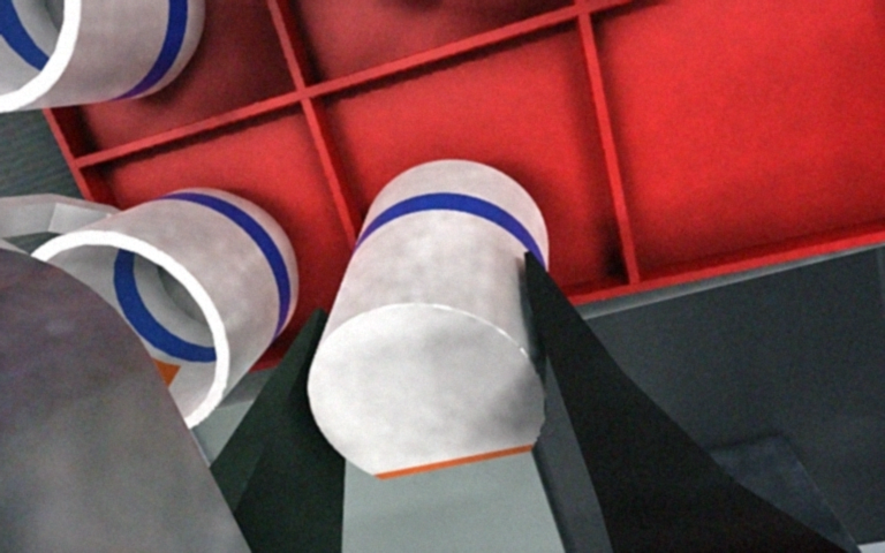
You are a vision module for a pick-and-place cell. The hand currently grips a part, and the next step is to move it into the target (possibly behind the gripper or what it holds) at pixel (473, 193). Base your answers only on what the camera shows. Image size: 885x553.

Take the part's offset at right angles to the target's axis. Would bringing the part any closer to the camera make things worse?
No

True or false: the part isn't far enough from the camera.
False

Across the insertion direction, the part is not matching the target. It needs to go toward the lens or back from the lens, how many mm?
Toward the lens, 15 mm.

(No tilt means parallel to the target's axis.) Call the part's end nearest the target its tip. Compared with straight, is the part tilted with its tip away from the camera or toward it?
It's tilted with its tip toward the camera.

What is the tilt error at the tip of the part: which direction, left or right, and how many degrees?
Left, 4°

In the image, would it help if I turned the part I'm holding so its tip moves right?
Yes
